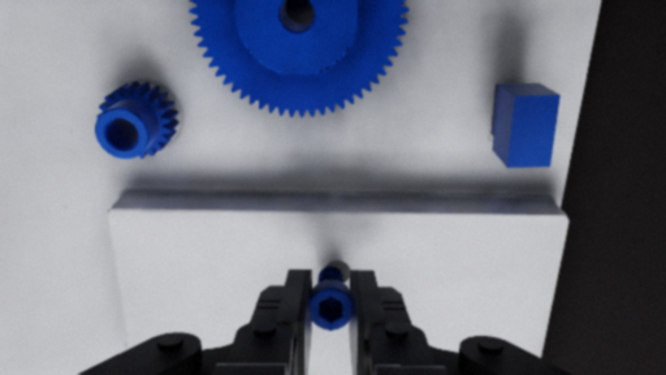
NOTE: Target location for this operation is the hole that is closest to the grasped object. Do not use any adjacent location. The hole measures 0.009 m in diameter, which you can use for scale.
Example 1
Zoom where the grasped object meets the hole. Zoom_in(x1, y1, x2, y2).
zoom_in(250, 230, 390, 370)
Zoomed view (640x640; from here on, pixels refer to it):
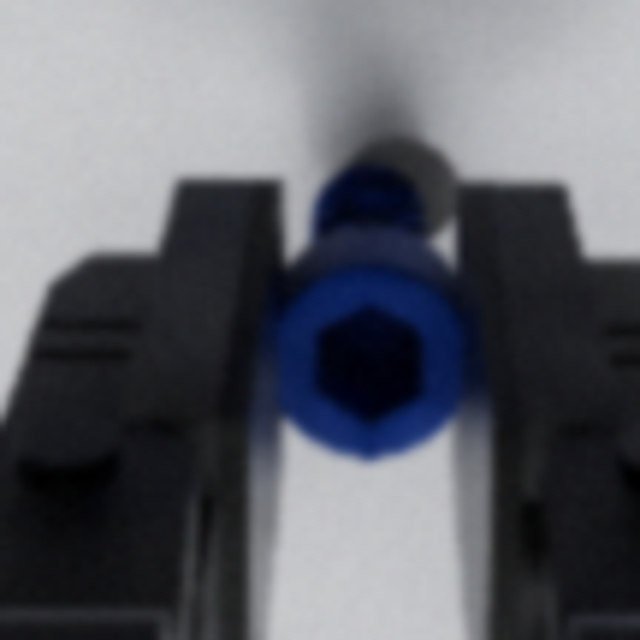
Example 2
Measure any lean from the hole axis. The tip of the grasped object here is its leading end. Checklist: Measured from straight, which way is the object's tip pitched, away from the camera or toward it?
The tip is pitched 14° away from the camera.
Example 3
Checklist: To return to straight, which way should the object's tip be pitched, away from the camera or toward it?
The tip should be pitched 14° toward the camera.
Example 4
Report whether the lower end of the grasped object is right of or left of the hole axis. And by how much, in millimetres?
2.4 mm left
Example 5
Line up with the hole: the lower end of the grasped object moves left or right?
right
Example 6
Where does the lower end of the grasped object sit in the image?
(367, 215)
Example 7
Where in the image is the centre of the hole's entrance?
(399, 193)
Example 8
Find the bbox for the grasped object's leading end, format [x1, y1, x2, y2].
[311, 161, 424, 270]
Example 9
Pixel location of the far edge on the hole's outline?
(399, 245)
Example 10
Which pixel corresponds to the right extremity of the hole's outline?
(460, 192)
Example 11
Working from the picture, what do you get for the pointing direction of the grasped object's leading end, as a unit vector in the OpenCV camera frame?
[-0.01, -0.16, 0.99]
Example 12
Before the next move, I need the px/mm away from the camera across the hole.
11.7
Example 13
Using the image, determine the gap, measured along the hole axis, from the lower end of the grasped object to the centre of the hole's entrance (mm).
3.1
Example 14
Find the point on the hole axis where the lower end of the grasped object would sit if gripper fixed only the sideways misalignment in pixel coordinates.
(400, 215)
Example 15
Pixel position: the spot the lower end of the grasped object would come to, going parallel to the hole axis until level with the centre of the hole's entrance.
(367, 193)
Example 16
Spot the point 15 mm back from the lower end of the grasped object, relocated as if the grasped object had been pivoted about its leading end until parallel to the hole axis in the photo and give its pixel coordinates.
(367, 336)
